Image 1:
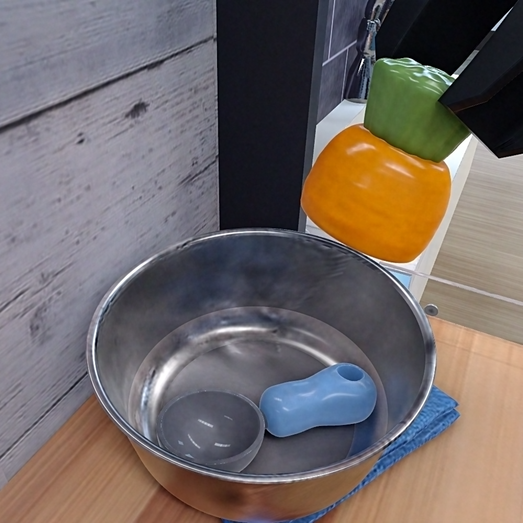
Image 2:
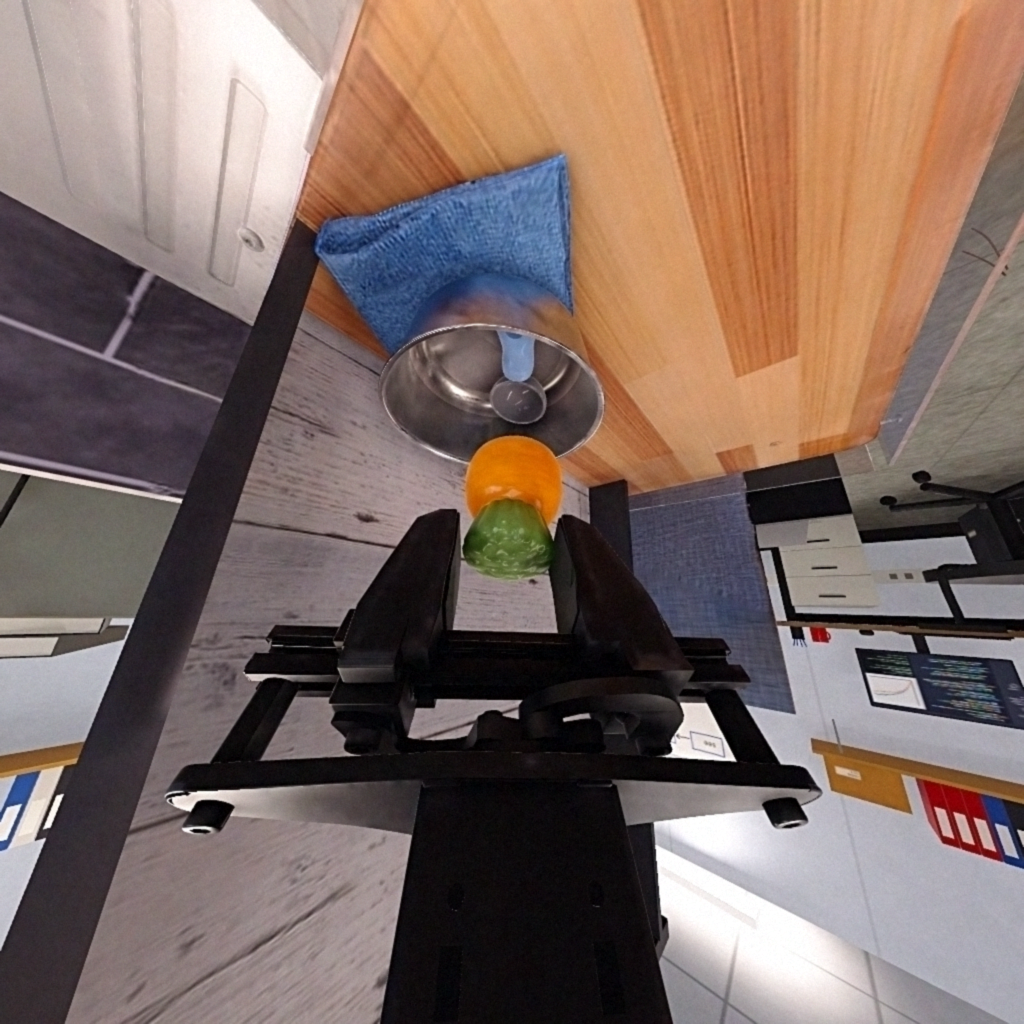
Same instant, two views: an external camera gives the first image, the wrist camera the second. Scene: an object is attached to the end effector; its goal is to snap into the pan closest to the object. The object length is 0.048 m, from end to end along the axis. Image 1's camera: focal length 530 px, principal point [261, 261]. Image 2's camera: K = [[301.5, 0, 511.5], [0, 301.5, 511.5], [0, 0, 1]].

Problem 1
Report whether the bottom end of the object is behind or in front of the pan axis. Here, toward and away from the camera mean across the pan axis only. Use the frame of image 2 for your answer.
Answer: in front
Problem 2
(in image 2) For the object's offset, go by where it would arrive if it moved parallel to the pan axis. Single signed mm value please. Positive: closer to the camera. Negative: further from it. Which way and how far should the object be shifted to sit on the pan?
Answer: -23
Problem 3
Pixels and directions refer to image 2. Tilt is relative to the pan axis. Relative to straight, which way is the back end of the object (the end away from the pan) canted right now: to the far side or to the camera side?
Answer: Camera side
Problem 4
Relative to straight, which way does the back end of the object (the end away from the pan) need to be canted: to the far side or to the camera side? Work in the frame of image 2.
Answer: Far side
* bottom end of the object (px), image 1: [355, 232]
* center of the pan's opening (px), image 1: [263, 323]
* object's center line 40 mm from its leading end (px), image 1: [426, 102]
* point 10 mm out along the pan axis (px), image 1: [264, 301]
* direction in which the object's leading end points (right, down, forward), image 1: [-0.38, 0.82, 0.43]
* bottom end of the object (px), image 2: [514, 468]
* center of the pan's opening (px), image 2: [494, 419]
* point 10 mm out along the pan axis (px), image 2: [493, 436]
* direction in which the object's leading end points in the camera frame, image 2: [0.03, -0.76, 0.65]
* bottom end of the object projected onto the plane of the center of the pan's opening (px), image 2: [517, 391]
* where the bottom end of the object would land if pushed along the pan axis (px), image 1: [338, 330]
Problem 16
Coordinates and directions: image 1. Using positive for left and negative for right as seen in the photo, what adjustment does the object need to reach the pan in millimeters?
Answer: +25 mm
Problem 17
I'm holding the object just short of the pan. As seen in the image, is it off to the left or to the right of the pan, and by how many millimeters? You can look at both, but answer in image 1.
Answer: To the right, 25 mm
